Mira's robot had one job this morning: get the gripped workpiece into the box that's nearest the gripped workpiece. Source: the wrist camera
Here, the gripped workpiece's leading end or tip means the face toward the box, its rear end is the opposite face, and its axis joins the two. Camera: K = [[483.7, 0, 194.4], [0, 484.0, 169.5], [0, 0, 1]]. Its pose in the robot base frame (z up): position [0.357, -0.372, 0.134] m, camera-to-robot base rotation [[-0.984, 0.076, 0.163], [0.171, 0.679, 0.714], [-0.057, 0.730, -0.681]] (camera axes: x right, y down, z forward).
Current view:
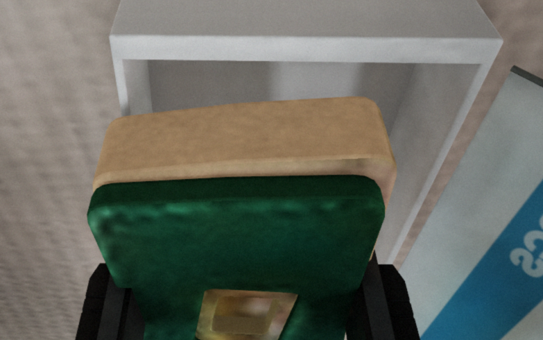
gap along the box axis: 4.7 mm
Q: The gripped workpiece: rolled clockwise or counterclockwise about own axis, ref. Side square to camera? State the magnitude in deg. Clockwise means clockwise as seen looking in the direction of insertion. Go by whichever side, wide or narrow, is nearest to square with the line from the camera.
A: 2° counterclockwise
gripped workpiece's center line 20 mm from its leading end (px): (239, 288)
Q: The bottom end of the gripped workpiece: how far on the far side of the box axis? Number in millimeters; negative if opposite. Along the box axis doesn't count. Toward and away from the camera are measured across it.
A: 0.7
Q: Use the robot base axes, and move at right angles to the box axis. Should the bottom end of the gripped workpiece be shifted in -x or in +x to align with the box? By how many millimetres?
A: 11.2 mm -x
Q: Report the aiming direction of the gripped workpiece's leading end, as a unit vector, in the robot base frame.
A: [-0.01, -0.02, -1.00]
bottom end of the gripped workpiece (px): (239, 233)
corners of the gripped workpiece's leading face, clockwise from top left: (90, 104), (382, 91), (331, 313), (160, 311)
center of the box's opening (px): (273, 219)
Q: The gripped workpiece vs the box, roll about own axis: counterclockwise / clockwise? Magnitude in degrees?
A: 5° counterclockwise
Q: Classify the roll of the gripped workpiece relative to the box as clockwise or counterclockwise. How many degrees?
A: 5° counterclockwise
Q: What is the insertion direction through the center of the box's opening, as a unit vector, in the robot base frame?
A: [0.00, 0.00, -1.00]
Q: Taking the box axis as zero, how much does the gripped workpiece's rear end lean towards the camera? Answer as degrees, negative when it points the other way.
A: -1
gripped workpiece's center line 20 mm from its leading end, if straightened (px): (239, 288)
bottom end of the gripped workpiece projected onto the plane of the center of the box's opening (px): (239, 222)
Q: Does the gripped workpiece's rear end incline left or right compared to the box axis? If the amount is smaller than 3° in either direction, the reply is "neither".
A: neither
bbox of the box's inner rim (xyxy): [123, 58, 486, 312]
